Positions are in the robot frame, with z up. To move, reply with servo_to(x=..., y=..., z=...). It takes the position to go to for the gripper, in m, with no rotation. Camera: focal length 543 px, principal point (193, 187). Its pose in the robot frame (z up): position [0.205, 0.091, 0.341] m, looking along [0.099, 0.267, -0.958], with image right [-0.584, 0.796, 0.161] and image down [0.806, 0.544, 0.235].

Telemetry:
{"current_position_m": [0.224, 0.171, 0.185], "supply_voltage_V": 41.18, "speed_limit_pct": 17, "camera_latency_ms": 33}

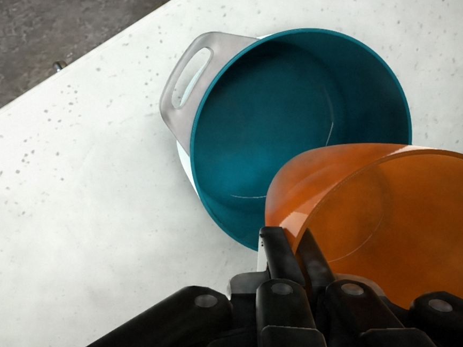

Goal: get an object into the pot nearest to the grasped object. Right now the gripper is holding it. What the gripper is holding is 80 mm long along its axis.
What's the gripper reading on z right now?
0.185 m
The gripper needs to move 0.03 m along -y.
servo_to(x=0.224, y=0.141, z=0.185)
